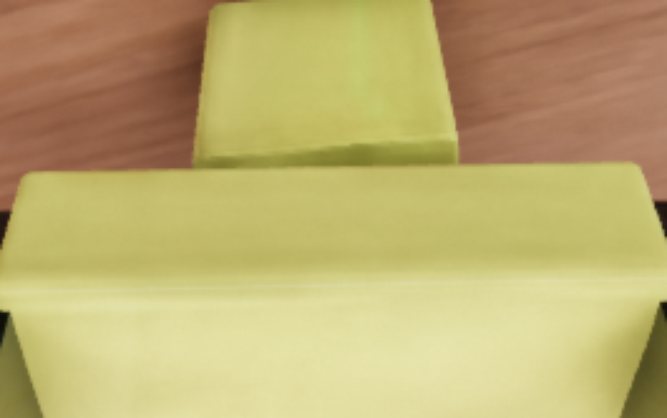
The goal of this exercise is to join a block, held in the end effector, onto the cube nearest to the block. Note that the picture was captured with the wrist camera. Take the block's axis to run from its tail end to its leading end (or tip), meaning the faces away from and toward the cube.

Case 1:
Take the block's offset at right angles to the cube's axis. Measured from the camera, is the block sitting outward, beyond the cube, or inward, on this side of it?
Inward

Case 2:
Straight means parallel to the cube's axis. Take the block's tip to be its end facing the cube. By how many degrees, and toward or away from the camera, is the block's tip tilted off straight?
4 degrees, toward the camera.

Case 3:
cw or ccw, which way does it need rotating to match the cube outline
ccw

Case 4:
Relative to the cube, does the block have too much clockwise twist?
Yes.

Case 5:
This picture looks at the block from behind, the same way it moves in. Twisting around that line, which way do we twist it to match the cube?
Counterclockwise.
